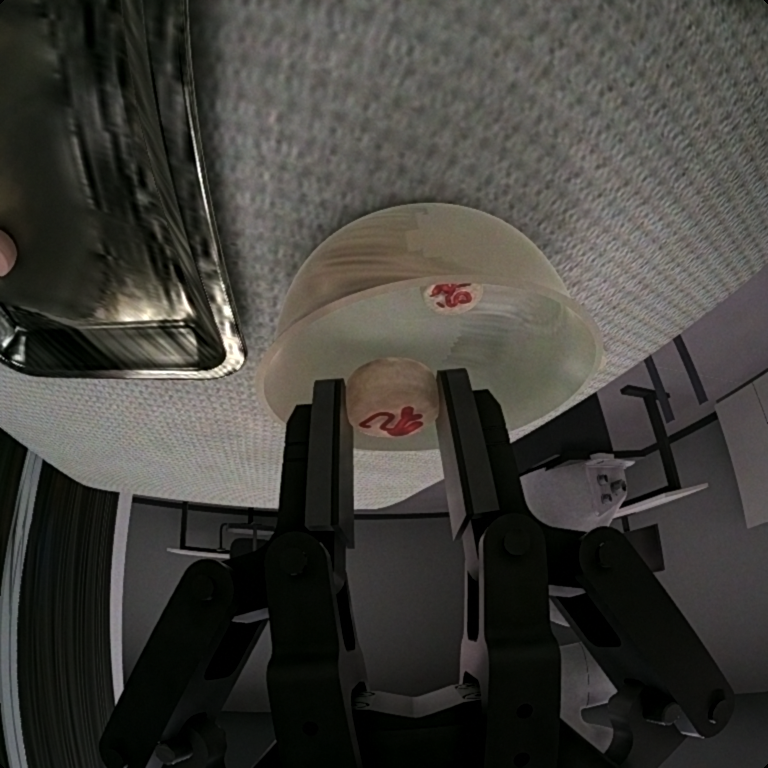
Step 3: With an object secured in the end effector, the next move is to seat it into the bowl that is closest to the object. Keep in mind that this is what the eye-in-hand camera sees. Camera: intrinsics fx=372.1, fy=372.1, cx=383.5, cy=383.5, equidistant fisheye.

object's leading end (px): [391, 383]
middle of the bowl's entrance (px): [434, 399]
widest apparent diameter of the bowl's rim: 331 px
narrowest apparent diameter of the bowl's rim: 162 px
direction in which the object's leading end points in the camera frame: [-0.05, -0.81, 0.58]
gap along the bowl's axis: 7.7 mm
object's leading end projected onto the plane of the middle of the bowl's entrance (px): [389, 359]

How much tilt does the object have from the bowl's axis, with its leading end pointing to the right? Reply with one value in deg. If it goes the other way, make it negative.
-1

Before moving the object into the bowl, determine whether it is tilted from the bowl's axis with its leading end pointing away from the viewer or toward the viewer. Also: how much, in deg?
7° away

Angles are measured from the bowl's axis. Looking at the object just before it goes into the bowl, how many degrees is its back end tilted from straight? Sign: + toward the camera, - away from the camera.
+7°

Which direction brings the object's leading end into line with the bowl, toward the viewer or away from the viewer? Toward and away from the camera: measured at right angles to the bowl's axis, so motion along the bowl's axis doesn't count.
away

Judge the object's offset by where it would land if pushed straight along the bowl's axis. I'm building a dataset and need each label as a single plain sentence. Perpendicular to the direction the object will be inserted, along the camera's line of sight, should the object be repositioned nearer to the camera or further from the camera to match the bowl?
It should be repositioned further from the camera.
